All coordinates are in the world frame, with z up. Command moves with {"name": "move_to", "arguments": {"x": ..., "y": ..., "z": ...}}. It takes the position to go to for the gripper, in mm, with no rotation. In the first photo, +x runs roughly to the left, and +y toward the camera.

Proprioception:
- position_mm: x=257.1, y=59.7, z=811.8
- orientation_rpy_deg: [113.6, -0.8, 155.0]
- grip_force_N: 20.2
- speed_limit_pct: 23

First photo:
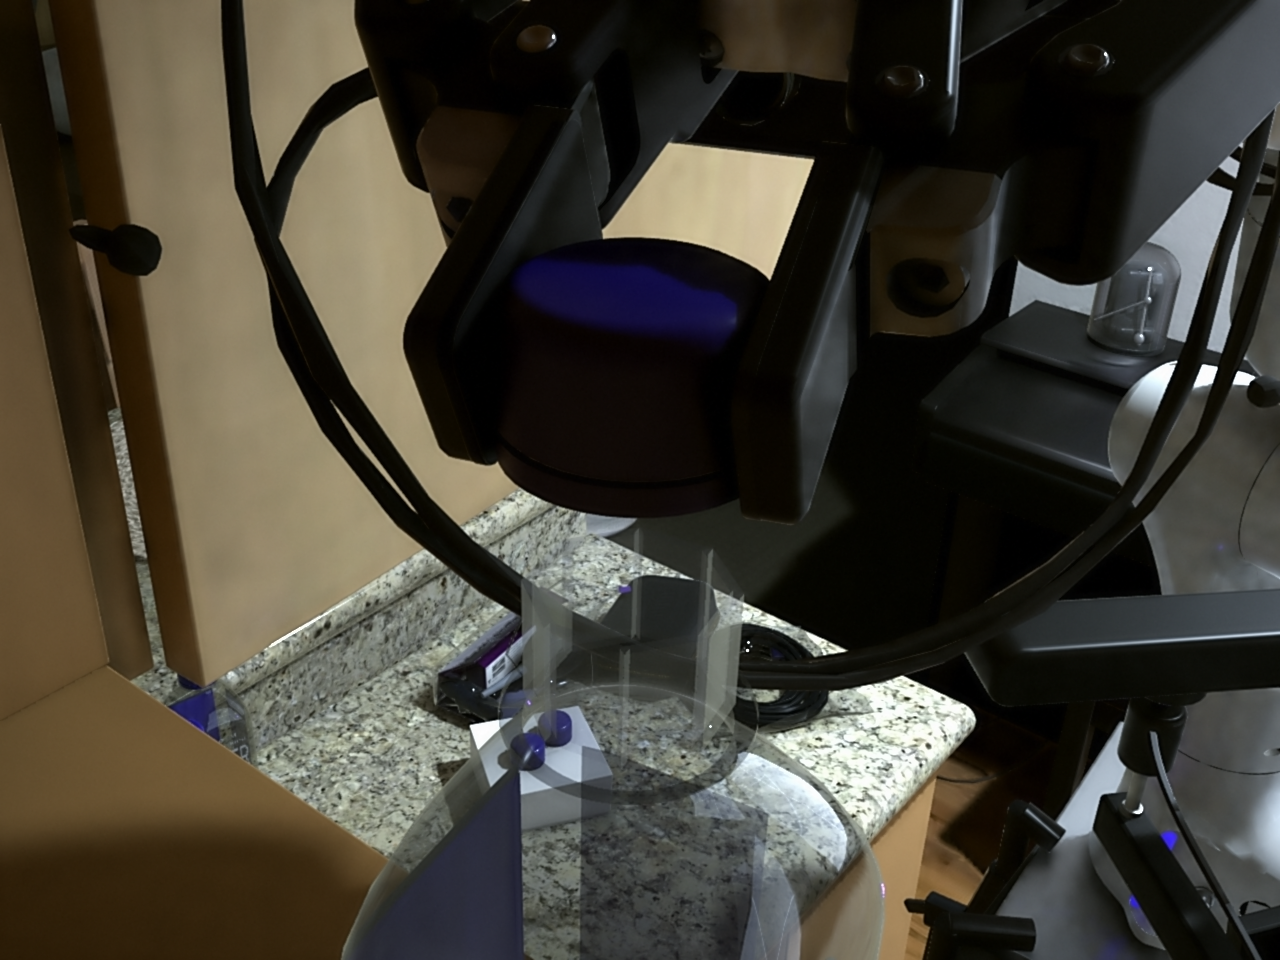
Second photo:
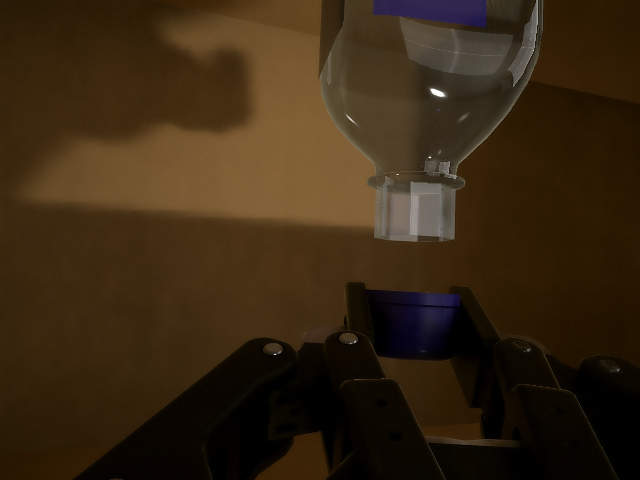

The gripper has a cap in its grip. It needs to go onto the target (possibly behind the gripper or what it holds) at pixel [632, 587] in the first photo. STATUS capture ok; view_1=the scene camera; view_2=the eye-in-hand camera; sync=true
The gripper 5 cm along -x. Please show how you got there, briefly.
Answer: Now at x=257.1, y=59.7, z=811.8
Move by x=-50.0, y=0.0, z=0.0
x: 257.1 - 50.0 = 207.1
y: 59.7 + 0.0 = 59.7
z: 811.8 + 0.0 = 811.8
Final answer: {"name": "move_to", "arguments": {"x": 207.1, "y": 59.7, "z": 811.8}}

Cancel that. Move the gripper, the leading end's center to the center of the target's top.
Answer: {"name": "move_to", "arguments": {"x": 257.2, "y": 61.8, "z": 794.5}}
